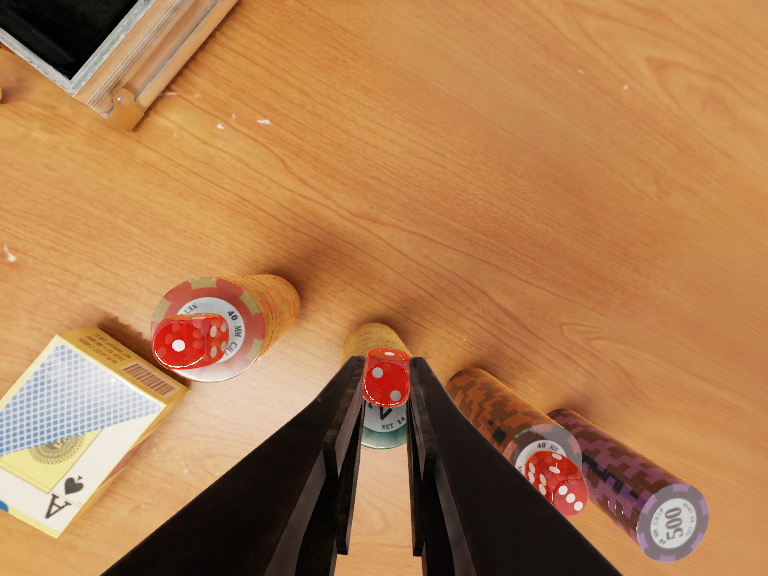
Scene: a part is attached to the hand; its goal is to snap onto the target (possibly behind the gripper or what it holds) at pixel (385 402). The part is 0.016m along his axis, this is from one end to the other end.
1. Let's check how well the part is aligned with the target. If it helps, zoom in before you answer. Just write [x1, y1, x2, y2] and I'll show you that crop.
[230, 240, 520, 530]
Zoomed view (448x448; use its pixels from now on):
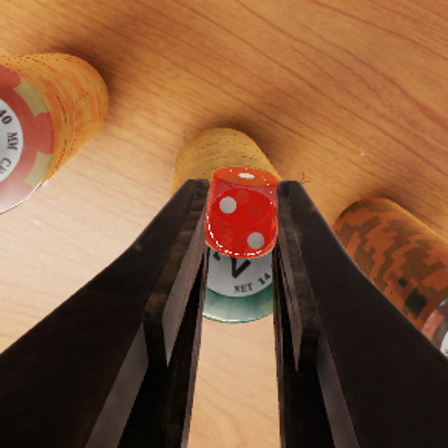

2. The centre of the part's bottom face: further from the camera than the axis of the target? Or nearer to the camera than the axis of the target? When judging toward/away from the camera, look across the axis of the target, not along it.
Nearer

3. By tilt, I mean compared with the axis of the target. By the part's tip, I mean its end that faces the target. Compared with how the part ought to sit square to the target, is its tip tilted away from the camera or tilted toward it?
Away from the camera

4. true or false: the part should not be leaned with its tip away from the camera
true

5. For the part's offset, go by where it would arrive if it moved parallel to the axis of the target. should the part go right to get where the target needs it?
no

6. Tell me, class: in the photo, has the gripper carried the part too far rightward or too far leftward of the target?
It has carried it too far rightward.

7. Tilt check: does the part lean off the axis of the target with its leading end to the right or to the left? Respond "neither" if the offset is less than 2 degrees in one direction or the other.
Right
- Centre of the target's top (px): (239, 250)
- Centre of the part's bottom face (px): (242, 197)
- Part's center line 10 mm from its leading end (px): (242, 212)
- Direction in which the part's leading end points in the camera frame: [0.02, -0.04, 1.00]
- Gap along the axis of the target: 2.6 mm
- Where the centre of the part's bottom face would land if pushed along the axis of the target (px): (241, 193)
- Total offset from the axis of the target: 15.3 mm
